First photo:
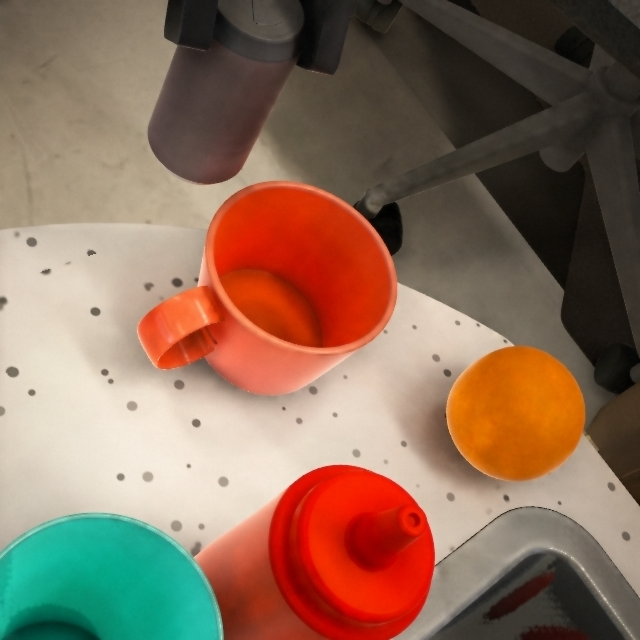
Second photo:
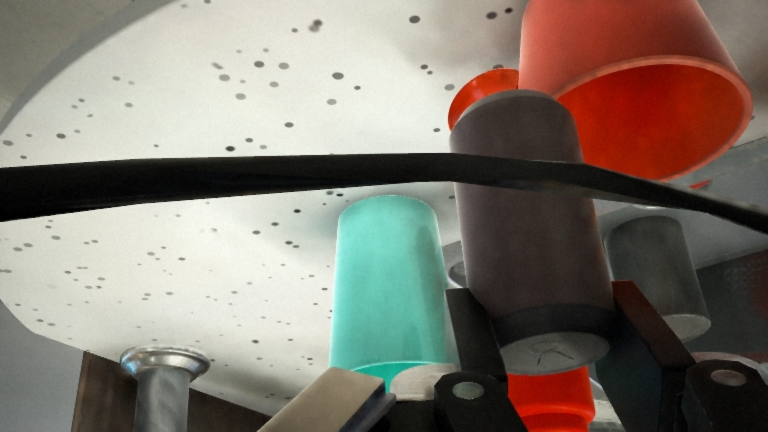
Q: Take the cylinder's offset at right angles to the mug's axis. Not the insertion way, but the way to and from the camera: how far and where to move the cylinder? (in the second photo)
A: 33.0 mm farther from the camera

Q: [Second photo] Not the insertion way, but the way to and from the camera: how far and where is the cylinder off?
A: 33.0 mm too close to the camera

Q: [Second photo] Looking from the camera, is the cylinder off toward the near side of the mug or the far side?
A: Near side

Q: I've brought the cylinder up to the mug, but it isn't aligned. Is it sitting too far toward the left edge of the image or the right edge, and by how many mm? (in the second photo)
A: The left edge, 26.7 mm

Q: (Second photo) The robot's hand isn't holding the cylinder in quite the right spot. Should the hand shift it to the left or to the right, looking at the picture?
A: It should shift it to the right.

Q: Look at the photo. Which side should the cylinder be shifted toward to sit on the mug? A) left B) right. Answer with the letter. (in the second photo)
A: B
